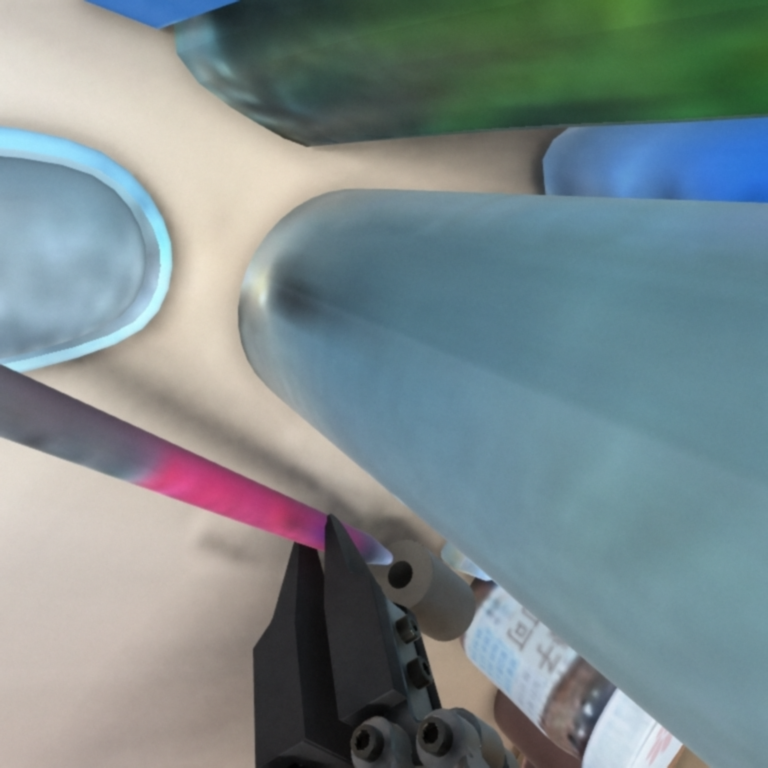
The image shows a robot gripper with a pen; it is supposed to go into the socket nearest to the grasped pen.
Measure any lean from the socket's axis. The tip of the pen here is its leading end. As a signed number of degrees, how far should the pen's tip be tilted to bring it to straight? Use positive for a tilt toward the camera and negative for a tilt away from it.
+10°

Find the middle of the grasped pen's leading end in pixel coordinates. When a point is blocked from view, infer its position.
[387, 558]

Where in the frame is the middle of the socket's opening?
[400, 574]

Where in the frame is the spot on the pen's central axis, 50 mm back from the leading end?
[311, 527]

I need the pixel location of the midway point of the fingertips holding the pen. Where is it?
[319, 522]

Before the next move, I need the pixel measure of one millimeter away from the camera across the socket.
2.3

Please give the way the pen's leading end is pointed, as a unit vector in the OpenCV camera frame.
[0.42, 0.42, 0.80]

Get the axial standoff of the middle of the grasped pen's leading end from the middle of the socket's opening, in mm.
12 mm

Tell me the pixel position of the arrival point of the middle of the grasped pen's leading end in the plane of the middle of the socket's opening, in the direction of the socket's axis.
[402, 569]

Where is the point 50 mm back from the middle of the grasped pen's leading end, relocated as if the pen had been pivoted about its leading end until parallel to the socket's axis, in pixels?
[304, 497]
